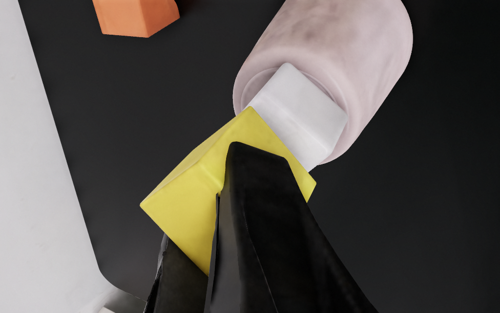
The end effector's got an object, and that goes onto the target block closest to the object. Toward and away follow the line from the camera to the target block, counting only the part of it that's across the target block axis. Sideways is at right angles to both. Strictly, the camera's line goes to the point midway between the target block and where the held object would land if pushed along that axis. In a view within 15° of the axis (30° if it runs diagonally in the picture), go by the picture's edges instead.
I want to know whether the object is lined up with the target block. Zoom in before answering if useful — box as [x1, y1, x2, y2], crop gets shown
[120, 70, 350, 300]
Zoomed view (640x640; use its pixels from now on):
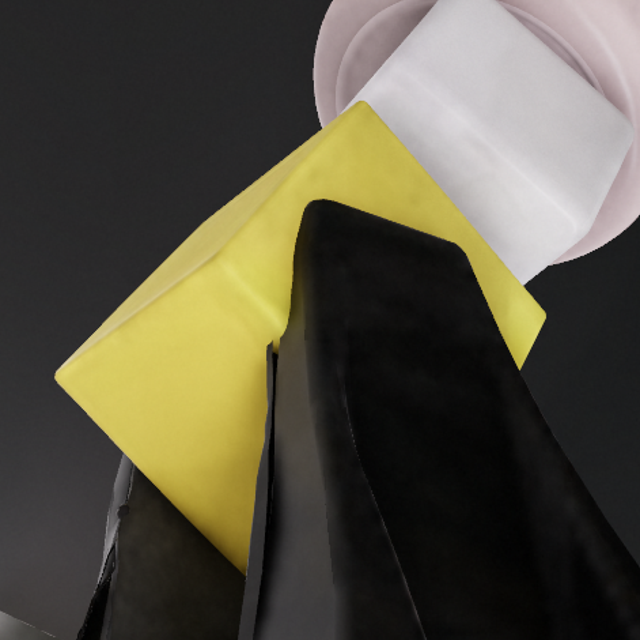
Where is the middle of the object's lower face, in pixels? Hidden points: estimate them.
(369, 265)
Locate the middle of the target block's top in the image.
(416, 220)
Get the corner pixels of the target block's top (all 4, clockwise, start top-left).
(390, 61), (588, 234), (439, 354), (266, 207)
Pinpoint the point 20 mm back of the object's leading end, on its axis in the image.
(298, 361)
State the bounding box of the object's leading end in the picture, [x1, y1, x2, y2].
[203, 94, 555, 406]
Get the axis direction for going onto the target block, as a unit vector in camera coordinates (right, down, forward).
[0.41, -0.57, 0.72]
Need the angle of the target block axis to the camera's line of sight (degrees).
42
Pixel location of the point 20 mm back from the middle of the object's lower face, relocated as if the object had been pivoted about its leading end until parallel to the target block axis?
(298, 366)
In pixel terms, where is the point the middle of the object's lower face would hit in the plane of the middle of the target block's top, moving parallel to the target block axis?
(393, 230)
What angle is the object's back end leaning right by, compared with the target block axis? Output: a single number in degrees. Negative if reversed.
-1
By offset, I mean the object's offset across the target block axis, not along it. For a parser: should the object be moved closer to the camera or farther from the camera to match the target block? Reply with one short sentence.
It should be moved closer to the camera.
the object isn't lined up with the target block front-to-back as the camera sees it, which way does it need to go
forward, toward the camera
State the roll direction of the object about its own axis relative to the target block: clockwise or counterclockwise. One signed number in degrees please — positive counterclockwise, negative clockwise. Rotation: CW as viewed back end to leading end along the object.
-9
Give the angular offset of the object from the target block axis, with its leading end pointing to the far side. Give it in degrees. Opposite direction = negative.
2
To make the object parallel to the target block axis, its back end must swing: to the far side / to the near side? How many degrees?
2° to the far side
